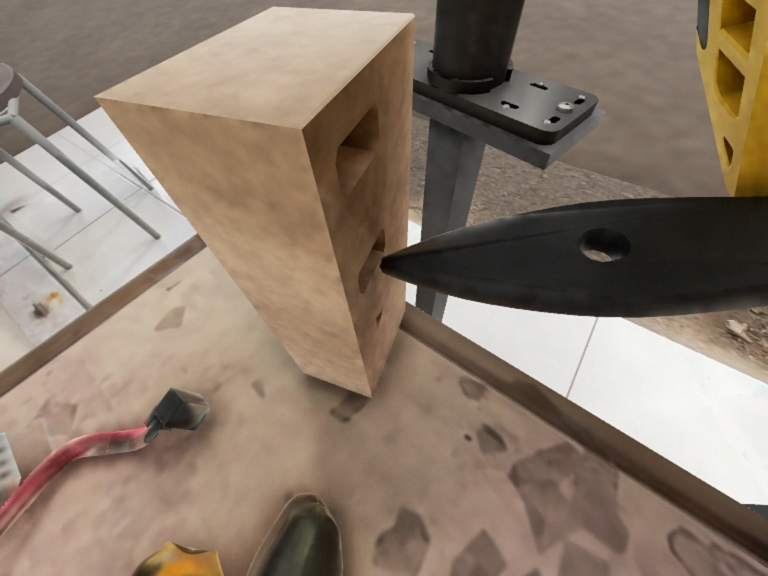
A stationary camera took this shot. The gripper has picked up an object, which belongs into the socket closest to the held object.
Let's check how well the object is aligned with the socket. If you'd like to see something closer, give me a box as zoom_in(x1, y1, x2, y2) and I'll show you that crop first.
zoom_in(320, 150, 650, 480)
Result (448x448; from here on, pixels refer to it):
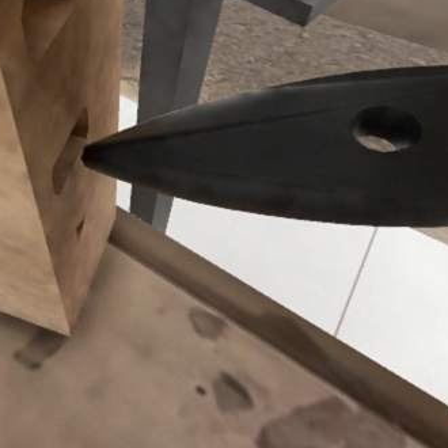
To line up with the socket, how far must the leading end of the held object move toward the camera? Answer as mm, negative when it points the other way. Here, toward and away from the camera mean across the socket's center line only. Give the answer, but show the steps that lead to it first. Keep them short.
Leading end at (83, 156), socket at (71, 151)
Gap along the axis ≈ 1.5 mm
Pushed straight in, it lands at (77, 155)
Its miss has a component of 6.4 px away from the camera
Scale that way ≈ 1.38 px/mm
Offset = 6.4 / 1.38 = 4.6 mm
Answer: 4.6
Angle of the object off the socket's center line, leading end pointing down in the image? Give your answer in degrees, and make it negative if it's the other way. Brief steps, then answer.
Leading end at (83, 156)
50 mm back along its center line: (361, 144)
If it were straight, that would be at (344, 224)
The difference has a component of 80.7 px up in the image
At about 5.75 px/mm, that's 80.7 / 5.75 = 14.0 mm
Its tail end leans asin(14.0 / 50) = 16° that way, so its leading end points down in the image
Answer: 16
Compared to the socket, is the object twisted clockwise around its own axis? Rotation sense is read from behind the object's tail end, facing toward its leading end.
No
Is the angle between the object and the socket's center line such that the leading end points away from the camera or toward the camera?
Away
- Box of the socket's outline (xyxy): [50, 101, 88, 202]
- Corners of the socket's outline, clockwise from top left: (87, 101), (88, 133), (55, 202), (50, 172)
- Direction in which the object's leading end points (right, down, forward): [-0.96, 0.02, 0.29]
